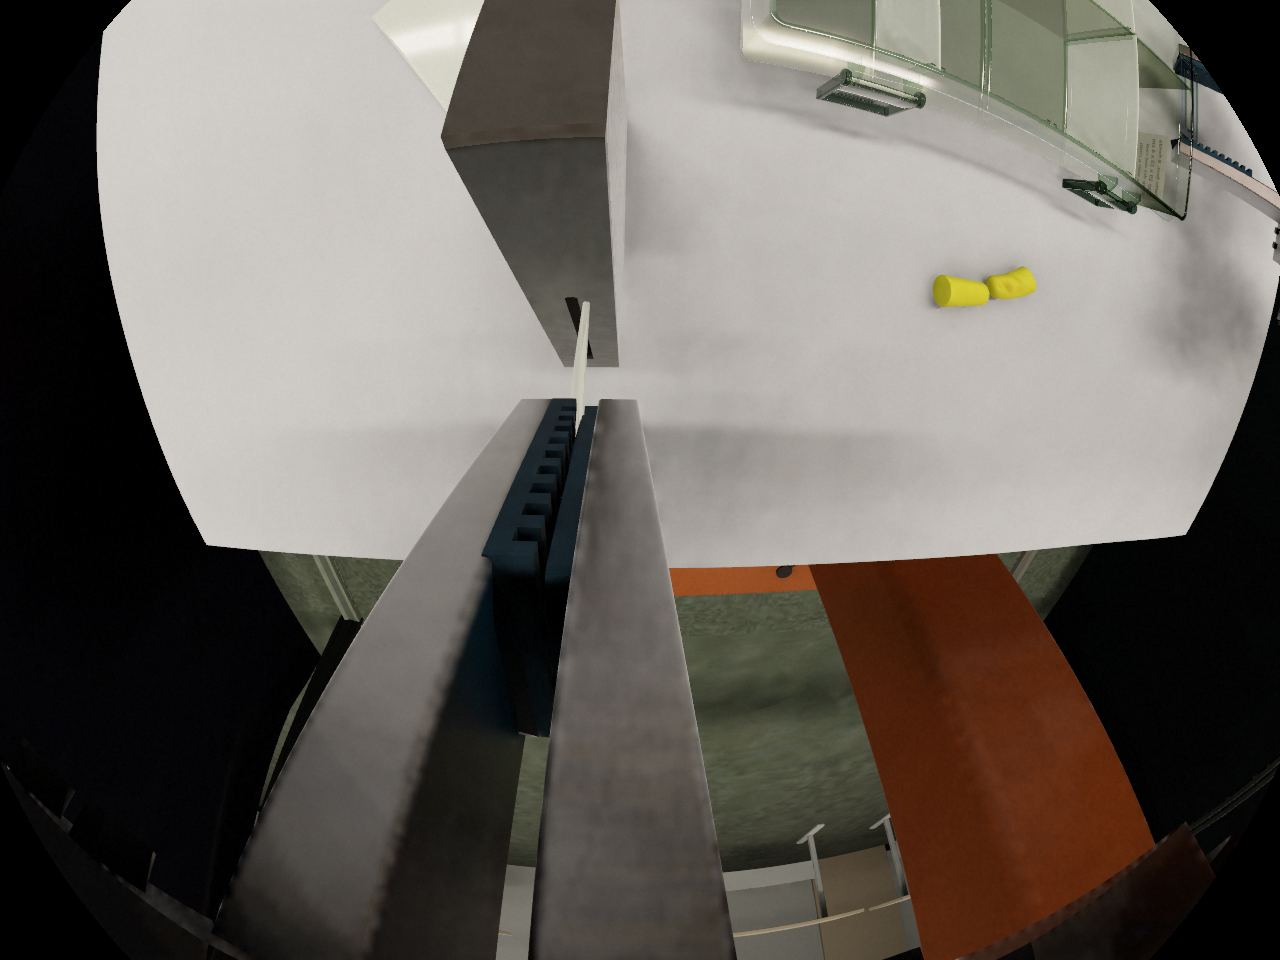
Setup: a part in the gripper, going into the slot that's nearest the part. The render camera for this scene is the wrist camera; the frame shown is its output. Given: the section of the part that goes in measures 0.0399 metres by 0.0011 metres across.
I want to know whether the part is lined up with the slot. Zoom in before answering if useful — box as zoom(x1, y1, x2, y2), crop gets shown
zoom(490, 170, 710, 390)
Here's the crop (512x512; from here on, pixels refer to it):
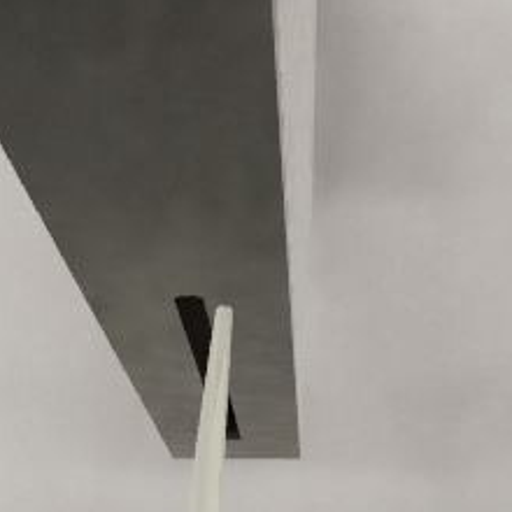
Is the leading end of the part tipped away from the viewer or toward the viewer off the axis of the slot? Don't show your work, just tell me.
away
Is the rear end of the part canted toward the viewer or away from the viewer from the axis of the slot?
toward
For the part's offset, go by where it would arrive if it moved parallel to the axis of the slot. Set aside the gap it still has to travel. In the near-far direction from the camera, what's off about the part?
It's too near the camera.
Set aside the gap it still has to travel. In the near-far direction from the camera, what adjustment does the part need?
Move it farther from the camera.
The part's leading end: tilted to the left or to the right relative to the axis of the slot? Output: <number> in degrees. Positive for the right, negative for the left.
1.1
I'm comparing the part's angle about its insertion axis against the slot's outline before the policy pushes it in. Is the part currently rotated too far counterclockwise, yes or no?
No.
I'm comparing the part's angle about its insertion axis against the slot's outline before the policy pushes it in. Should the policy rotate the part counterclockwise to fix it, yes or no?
Yes.
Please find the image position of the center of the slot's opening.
(214,382)
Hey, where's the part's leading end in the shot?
(205,425)
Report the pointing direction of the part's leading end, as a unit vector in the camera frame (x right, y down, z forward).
[0.01, -0.99, 0.15]
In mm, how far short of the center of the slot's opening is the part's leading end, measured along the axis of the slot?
5.1 mm
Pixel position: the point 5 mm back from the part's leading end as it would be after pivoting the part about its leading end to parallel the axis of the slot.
(202,485)
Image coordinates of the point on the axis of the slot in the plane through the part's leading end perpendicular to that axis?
(211,438)
